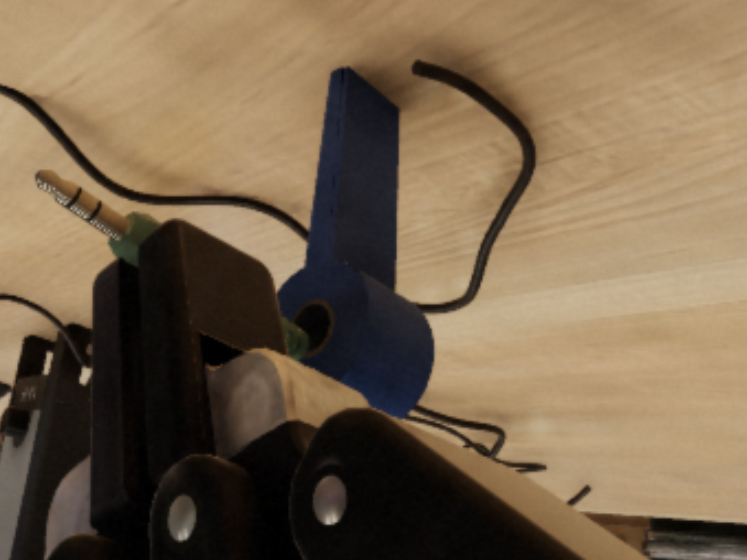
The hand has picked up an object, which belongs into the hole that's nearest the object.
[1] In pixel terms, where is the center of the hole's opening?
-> (310, 327)

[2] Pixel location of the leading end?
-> (297, 348)

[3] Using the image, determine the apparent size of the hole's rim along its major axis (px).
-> 51

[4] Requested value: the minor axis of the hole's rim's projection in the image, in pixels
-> 35

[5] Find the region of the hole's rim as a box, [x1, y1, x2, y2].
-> [291, 304, 329, 352]

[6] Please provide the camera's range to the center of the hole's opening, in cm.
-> 14.1 cm

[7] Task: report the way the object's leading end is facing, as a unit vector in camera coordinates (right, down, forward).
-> [0.69, 0.57, 0.45]

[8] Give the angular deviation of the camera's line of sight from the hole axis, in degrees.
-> 47

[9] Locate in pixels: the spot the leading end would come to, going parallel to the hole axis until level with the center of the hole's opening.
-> (306, 352)

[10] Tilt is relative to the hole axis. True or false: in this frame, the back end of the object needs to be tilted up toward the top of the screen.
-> False

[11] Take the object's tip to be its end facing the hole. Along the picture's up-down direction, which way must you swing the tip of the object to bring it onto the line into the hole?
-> Upward

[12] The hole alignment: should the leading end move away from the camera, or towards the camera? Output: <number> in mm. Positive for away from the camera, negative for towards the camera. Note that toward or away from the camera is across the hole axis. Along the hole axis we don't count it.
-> 1.7

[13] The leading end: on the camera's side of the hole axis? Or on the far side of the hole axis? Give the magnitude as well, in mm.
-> 1.7 mm to the camera's side

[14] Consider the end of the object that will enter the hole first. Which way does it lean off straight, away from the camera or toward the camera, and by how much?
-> Toward the camera, 8°

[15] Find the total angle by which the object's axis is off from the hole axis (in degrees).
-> 10
